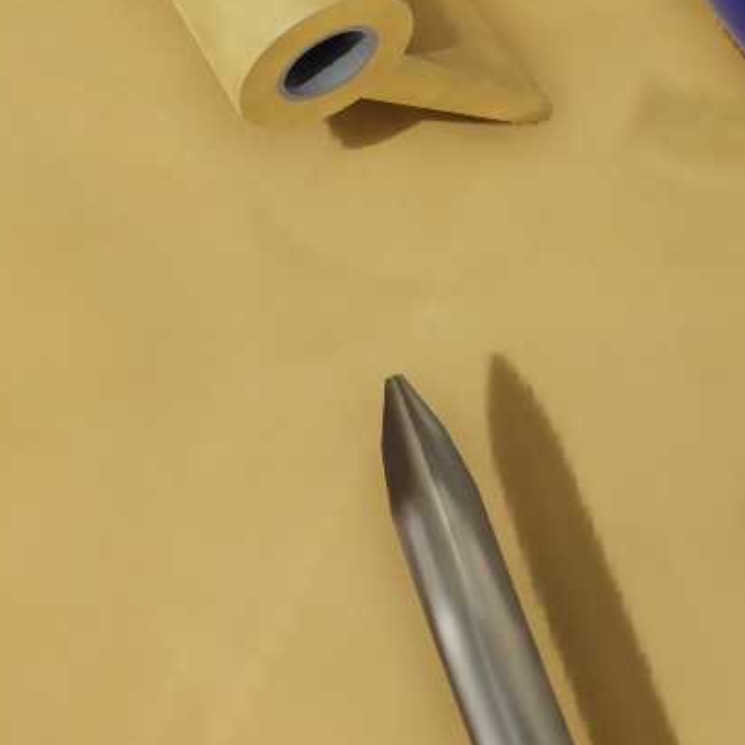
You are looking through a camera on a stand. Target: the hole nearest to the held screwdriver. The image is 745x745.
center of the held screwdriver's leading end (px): [393, 376]
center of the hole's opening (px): [327, 64]
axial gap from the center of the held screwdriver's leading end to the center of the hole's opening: 25.9 mm
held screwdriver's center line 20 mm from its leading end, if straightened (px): [563, 665]
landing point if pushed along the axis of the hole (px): [219, 83]
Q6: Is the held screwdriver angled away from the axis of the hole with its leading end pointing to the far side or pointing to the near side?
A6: near side
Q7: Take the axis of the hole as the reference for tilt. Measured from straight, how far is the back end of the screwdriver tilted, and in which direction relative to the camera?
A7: 6°, away from the camera
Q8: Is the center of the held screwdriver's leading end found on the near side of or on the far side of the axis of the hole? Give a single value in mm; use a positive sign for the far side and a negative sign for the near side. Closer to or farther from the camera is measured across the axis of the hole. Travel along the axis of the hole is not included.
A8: -6.1
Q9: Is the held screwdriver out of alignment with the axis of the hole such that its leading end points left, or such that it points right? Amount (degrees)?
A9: right, 12°
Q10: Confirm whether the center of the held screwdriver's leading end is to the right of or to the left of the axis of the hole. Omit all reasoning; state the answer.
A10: left
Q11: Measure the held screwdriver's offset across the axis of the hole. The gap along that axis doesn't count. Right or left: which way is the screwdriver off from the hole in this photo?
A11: It's off to the left.
